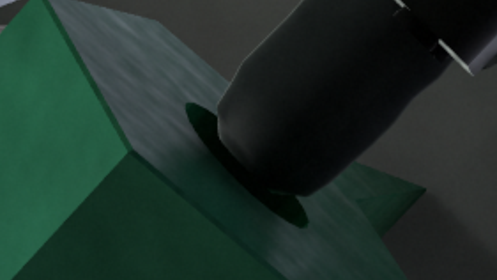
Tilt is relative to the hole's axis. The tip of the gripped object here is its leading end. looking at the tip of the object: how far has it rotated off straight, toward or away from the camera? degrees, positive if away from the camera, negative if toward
-7°
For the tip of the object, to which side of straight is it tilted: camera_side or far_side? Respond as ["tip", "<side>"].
["tip", "camera_side"]
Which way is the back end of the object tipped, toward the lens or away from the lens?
Away from the lens
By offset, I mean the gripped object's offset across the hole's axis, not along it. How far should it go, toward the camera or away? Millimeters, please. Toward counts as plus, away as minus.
-6 mm
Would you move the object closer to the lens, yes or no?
No
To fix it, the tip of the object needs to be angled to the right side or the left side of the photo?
It needs to be angled to the right side.
